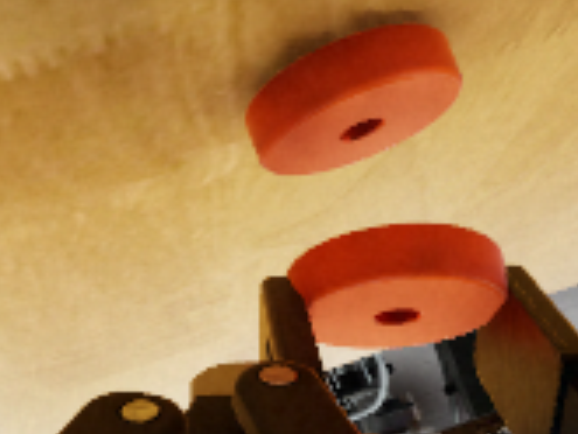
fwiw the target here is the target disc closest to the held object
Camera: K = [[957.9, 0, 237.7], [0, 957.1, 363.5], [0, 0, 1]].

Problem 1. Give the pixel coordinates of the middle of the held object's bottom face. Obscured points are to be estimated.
(391, 266)
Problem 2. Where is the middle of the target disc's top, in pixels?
(362, 130)
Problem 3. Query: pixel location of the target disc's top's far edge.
(371, 158)
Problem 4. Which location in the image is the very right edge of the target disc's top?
(466, 86)
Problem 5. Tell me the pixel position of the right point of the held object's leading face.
(502, 248)
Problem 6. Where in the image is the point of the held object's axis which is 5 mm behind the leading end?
(394, 292)
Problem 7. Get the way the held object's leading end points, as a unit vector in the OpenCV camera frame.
[-0.05, -0.96, 0.29]
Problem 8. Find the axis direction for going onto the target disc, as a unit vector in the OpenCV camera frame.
[-0.33, -0.94, 0.13]
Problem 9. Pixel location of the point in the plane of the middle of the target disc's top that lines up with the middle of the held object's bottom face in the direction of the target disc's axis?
(345, 142)
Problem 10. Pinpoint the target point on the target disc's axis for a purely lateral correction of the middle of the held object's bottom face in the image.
(409, 255)
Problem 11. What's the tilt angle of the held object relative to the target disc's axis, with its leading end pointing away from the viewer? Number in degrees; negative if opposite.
13.0
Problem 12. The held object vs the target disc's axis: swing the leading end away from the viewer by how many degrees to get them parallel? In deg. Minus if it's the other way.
-13.0
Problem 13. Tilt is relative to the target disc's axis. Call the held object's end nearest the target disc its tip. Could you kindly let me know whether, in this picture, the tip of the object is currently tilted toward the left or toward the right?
The tip is tilted toward the right.
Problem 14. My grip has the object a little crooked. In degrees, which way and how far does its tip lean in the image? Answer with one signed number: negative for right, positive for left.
-13.3°
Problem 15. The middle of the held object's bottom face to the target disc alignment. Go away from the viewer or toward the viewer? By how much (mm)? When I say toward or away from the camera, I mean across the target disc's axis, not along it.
toward, 2.9 mm
